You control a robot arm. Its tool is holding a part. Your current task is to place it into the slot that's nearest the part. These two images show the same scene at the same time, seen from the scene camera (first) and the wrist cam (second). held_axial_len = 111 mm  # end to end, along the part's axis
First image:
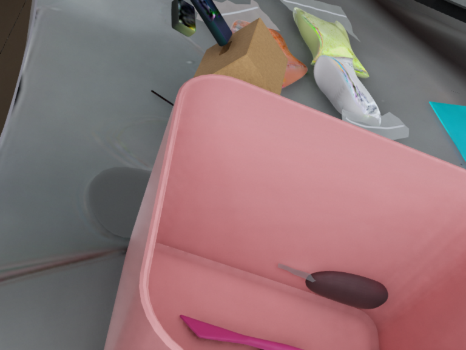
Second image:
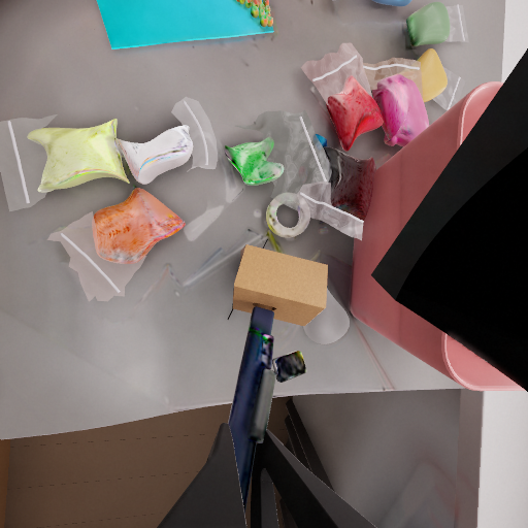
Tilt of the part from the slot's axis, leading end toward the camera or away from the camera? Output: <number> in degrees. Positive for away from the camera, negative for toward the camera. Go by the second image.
3

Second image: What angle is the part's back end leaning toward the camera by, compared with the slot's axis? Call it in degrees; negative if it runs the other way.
3

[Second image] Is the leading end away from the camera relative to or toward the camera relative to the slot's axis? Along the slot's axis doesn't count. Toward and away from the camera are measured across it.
toward

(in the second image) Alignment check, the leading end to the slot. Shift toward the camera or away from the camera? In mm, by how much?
3.2 mm away
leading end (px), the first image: [227, 41]
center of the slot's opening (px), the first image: [225, 48]
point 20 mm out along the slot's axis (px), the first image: [205, 19]
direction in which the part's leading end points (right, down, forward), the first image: [0.52, 0.76, 0.39]
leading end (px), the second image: [263, 309]
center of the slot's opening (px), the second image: [264, 306]
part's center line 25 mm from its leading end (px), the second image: [255, 349]
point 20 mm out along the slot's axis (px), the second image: [258, 337]
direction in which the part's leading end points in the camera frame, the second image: [0.19, -0.79, 0.58]
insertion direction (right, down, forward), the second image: [0.19, -0.82, 0.54]
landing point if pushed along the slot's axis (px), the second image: [264, 305]
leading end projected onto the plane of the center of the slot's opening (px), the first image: [230, 45]
